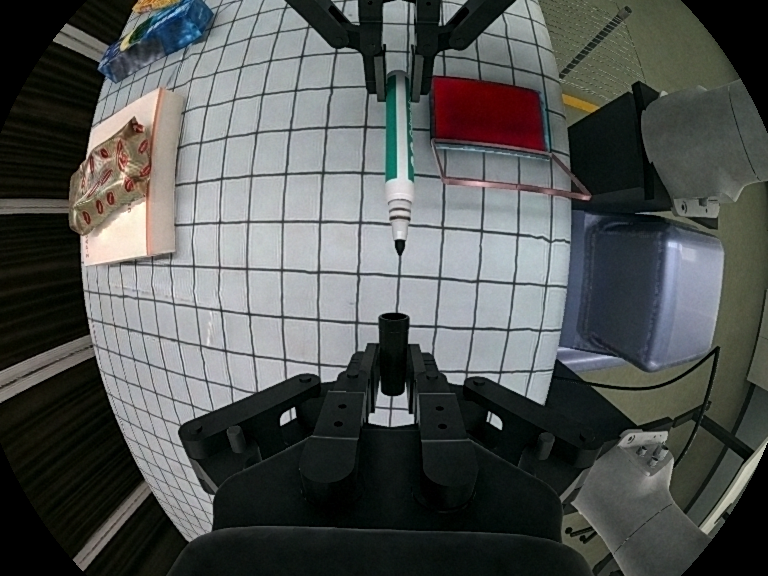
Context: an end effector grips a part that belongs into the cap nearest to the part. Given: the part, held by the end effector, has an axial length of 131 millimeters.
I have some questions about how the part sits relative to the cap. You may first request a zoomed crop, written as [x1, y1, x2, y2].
[320, 190, 490, 360]
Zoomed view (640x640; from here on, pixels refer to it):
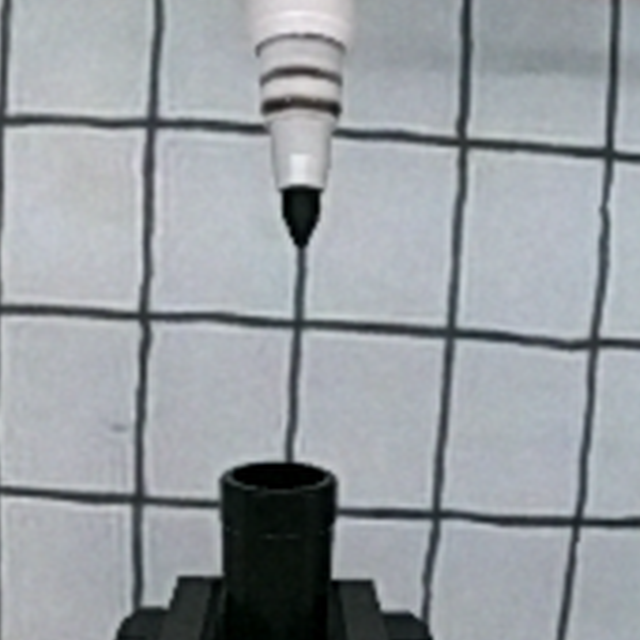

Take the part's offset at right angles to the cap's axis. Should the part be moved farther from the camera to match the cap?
No

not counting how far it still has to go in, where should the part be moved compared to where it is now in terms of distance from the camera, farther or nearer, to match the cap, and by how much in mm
nearer, 7.9 mm

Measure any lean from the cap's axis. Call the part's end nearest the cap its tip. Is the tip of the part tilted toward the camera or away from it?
toward
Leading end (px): [301, 247]
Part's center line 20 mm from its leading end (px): [300, 110]
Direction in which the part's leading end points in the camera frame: [-0.01, 0.99, -0.11]
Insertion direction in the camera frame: [0.00, 0.98, 0.18]
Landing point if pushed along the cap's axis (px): [298, 460]
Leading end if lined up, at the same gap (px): [281, 250]
